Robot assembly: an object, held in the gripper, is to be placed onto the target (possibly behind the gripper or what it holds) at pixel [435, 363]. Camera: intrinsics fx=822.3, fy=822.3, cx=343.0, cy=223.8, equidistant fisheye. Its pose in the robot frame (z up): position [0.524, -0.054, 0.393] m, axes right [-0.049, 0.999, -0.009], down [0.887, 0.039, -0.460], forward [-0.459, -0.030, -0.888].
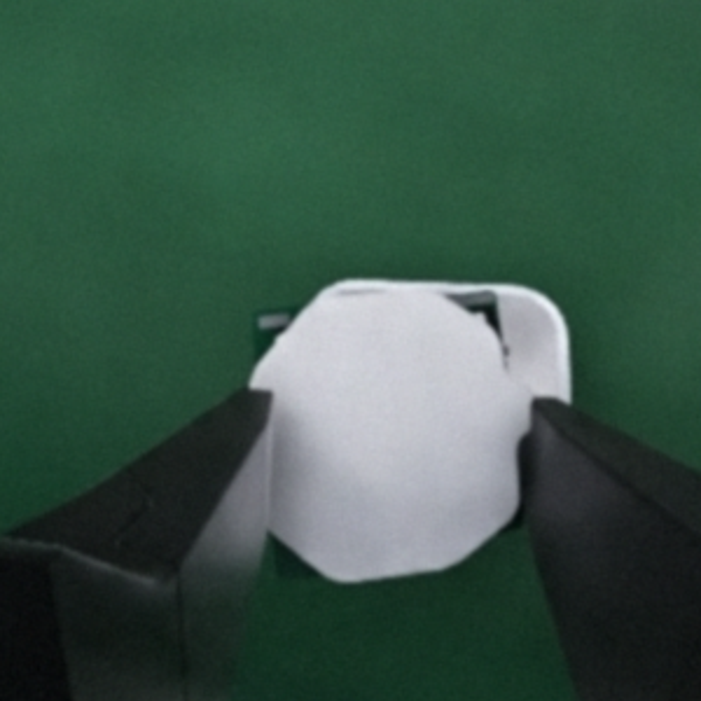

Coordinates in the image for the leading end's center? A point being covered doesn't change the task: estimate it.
(388, 431)
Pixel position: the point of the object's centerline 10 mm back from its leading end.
(398, 431)
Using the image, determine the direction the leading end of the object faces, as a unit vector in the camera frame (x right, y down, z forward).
[-0.07, 0.25, 0.96]
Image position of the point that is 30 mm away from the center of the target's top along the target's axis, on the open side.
(459, 288)
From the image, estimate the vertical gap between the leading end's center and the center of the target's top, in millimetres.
7.4
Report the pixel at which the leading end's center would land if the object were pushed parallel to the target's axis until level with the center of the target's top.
(386, 442)
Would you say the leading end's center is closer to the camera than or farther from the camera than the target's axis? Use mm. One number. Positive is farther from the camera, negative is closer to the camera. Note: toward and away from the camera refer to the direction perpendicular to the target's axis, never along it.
-14.1
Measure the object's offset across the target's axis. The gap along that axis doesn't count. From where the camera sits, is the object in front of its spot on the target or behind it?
in front
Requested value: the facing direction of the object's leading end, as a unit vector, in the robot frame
[-0.22, -0.09, -0.97]
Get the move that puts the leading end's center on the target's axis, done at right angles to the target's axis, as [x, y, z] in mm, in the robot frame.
[-12.8, 7.2, 0.0]
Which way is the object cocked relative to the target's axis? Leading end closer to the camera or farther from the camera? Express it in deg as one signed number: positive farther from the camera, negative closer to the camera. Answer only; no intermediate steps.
11
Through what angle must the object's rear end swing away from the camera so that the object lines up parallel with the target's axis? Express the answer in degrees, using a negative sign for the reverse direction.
11
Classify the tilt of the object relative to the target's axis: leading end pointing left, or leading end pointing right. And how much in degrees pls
8° left
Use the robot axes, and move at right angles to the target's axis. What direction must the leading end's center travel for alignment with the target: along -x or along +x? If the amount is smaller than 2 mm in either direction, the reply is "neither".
-x
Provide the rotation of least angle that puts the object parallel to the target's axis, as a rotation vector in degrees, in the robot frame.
[5, -12, 0]
